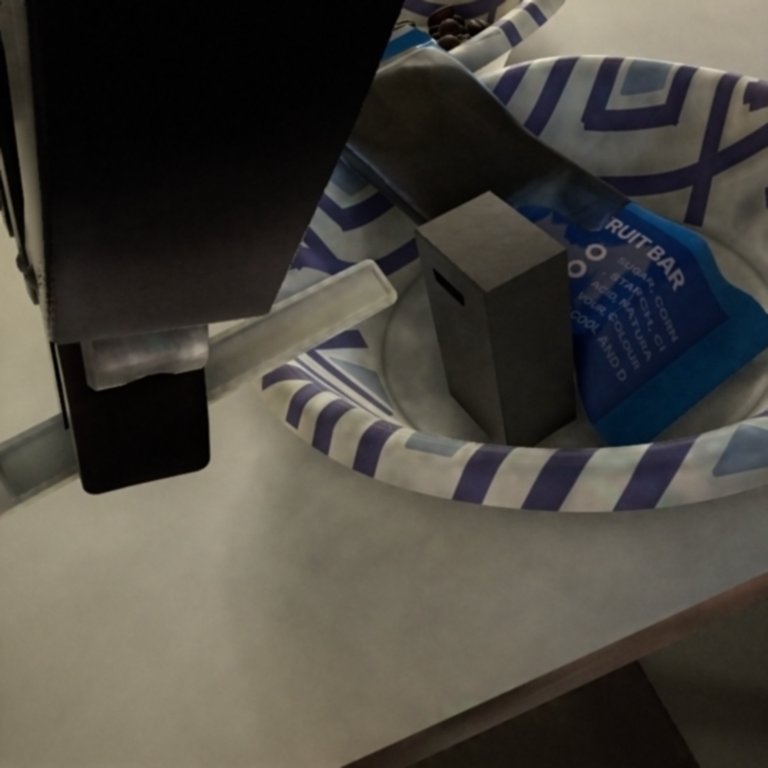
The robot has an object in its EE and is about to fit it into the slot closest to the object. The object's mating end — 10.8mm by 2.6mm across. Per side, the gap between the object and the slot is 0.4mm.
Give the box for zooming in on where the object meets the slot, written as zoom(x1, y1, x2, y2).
zoom(200, 100, 580, 480)
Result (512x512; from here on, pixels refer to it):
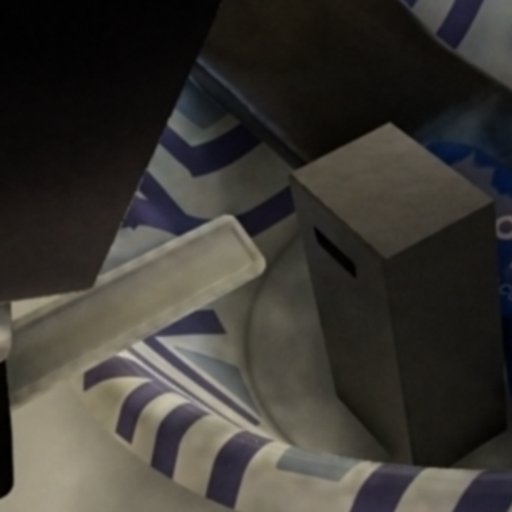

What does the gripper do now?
Twist the object 23° anticlockwise, as seen from its back end. Shift the object 7.1 mm toward the bottom of the picture and 1.2 mm further from the camera. Then push it straight in.

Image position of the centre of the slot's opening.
(335, 252)

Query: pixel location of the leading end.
(250, 241)

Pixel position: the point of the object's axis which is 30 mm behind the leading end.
(62, 342)

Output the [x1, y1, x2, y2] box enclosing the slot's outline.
[313, 227, 356, 278]

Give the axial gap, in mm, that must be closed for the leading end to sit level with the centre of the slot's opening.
10.9 mm

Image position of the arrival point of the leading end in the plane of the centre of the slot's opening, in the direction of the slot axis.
(315, 207)

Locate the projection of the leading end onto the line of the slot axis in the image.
(271, 286)

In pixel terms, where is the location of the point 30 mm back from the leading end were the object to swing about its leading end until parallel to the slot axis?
(60, 340)
